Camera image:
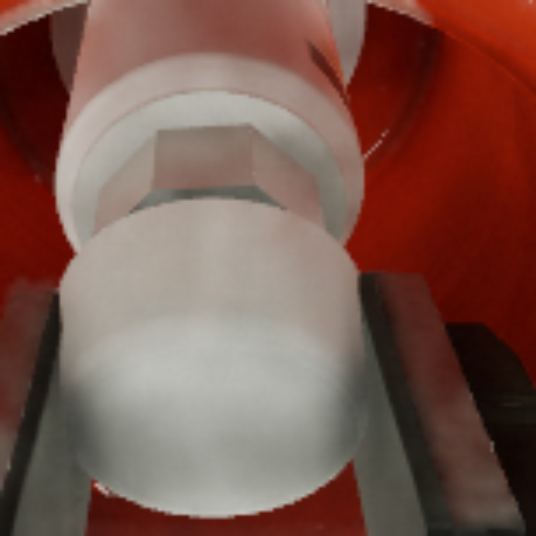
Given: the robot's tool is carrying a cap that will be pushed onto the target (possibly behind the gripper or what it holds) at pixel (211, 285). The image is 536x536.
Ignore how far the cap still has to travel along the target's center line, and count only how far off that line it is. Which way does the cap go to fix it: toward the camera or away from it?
Toward the camera, 1.5 mm.
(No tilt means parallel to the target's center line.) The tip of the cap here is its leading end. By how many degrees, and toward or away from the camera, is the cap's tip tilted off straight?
6.3 degrees, toward the camera.
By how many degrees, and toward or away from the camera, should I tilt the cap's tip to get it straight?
6.3 degrees, away from the camera.
